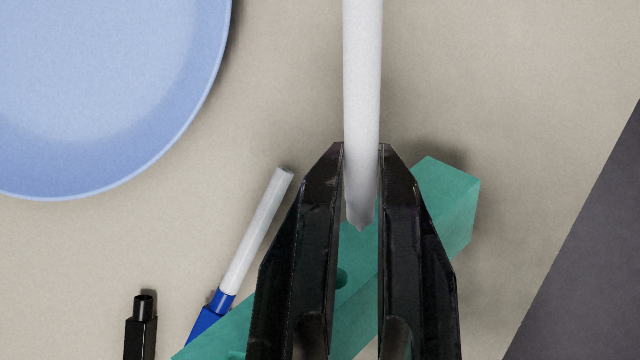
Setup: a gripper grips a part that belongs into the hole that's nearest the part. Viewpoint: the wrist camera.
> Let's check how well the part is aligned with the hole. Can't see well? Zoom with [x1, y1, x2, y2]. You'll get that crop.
[280, 110, 510, 340]
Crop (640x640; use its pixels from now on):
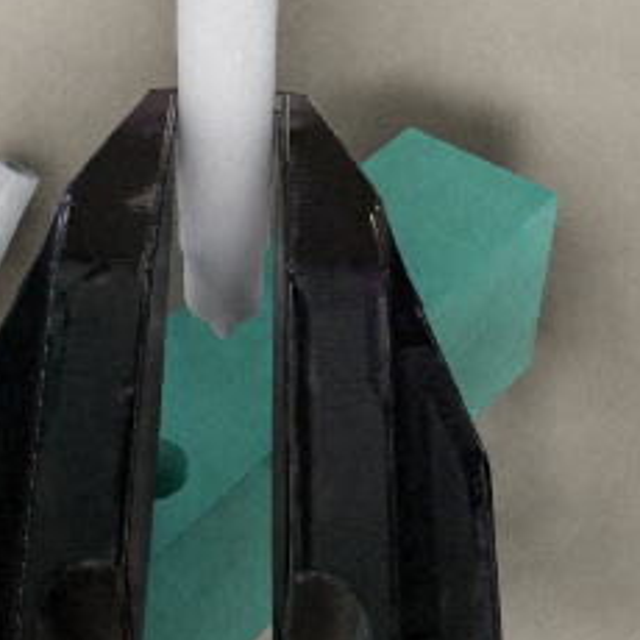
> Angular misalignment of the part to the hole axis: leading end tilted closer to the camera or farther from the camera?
Farther
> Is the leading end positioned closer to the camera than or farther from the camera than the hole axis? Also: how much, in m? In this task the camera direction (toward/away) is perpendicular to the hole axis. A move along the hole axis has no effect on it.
0.000 m
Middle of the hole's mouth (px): (147, 468)
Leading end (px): (223, 334)
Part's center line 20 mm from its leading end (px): (225, 194)
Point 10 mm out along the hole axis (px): (145, 406)
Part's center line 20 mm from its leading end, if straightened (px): (224, 185)
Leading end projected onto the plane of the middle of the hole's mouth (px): (222, 467)
